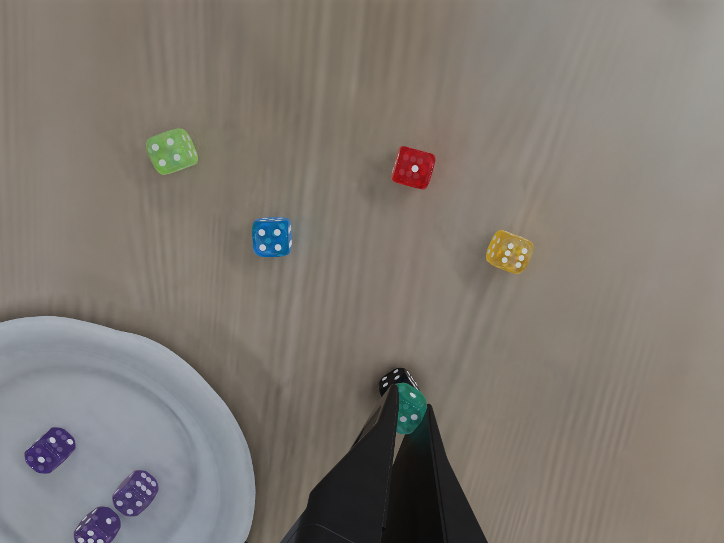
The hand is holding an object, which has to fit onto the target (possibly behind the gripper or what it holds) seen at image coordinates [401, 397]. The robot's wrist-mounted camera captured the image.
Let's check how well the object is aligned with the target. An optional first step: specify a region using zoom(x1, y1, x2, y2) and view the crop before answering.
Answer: zoom(370, 340, 470, 440)
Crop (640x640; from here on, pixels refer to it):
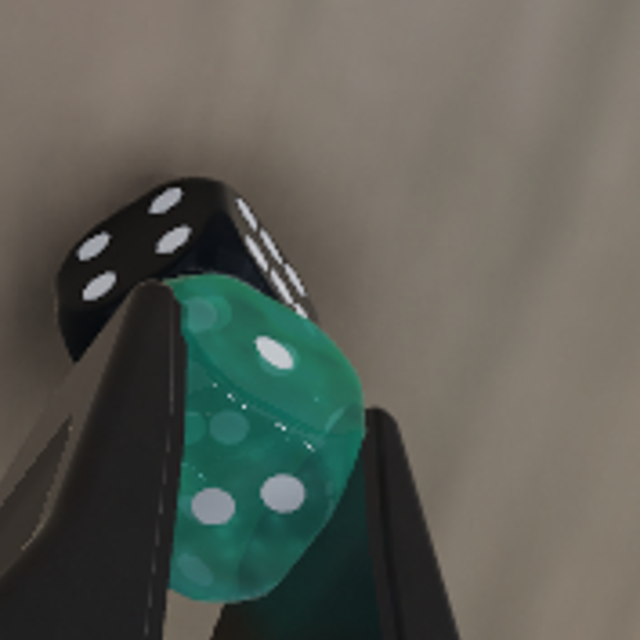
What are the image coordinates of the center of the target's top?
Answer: [199, 370]
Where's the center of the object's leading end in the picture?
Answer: [213, 371]
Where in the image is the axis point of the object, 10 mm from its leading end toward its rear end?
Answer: [213, 465]
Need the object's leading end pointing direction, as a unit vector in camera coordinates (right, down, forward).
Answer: [0.07, -0.34, 0.94]
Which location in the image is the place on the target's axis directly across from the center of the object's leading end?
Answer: [213, 443]
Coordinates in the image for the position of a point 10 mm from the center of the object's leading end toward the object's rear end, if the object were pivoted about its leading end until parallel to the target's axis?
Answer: [229, 452]
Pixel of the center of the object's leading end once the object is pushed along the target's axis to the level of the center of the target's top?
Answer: [199, 301]
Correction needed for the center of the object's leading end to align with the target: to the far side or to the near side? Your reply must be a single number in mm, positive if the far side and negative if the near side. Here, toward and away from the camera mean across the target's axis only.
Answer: 4.9
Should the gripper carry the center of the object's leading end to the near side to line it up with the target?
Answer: no
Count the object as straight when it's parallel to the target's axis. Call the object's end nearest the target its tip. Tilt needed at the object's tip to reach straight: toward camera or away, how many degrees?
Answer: Away, 4°
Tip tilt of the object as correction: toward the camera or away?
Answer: As correction, the tip should be tilted 4° away from the camera.
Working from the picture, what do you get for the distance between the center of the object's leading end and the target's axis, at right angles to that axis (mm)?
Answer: 5.0 mm
